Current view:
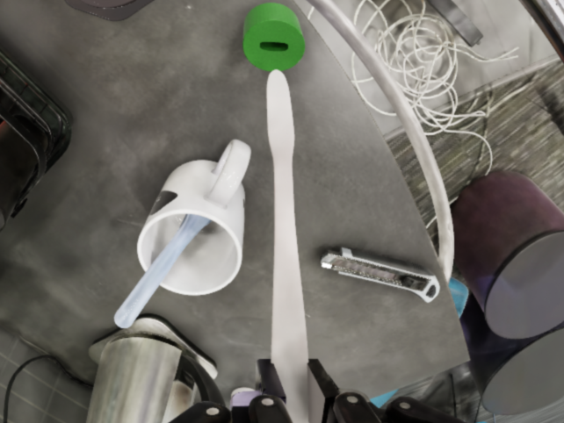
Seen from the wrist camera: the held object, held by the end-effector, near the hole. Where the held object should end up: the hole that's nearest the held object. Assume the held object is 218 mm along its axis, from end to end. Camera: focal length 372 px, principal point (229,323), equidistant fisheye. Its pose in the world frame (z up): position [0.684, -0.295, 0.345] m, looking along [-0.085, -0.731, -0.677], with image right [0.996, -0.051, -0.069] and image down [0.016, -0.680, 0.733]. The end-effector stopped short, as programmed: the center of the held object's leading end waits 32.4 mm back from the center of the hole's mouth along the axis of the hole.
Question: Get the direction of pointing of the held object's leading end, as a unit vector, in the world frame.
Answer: [-0.01, 0.49, -0.87]
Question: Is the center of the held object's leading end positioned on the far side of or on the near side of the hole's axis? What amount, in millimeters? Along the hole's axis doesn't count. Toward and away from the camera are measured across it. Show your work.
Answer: Leading end at (276,70), hole at (273,46)
Gap along the axis ≈ 32.4 mm
Pushed straight in, it lands at (274,51)
Its miss has a component of 5.0 px to the far side
Scale that way ≈ 1.17 px/mm
Offset = 5.0 / 1.17 = 4.3 mm
Answer: far side, 4.3 mm
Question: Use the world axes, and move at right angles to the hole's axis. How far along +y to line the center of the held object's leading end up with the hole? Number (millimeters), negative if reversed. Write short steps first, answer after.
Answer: Move right ≈ 0.1 mm, along [1.00, 0.09, 0.03]
Move to the far side ≈ -4.3 mm, along [0.09, -0.94, -0.32]
y: 0.1 × 0.09 + -4.3 × -0.94 = 4.1 mm
Answer: +4.1
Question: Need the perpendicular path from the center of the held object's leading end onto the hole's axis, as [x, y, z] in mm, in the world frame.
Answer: [-0.3, 4.0, 1.4]
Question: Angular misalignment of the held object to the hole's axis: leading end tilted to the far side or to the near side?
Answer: near side
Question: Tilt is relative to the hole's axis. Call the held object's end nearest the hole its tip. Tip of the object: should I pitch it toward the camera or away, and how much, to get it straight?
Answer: Away, 10°
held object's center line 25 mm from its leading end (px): (278,93)
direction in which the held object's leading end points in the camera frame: [0.02, -0.97, 0.24]
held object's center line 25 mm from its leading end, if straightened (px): (278,88)
